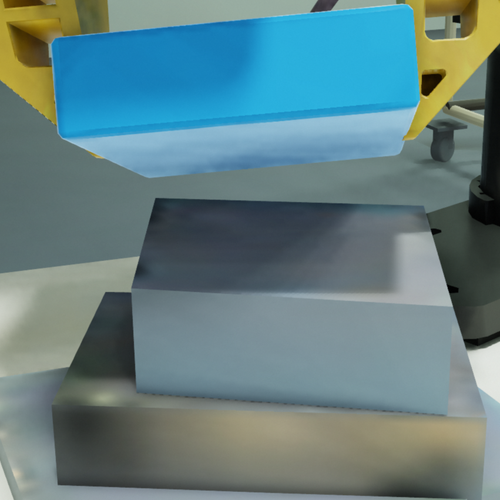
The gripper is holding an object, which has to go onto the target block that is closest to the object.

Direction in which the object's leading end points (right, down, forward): [0.08, 1.00, 0.02]
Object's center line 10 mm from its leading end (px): (251,105)

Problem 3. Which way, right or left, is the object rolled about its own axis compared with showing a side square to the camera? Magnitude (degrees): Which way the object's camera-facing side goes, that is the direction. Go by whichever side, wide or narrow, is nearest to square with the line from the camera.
5° left
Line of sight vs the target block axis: 71°

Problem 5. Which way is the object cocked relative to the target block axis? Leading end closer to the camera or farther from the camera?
Closer

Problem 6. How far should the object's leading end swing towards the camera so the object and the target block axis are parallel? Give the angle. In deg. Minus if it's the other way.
-20
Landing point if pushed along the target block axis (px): (256,245)
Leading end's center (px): (254,150)
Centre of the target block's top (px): (285,244)

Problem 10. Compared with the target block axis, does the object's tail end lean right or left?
Left

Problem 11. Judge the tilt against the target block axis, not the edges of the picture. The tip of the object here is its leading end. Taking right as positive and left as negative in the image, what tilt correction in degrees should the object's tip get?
-4°
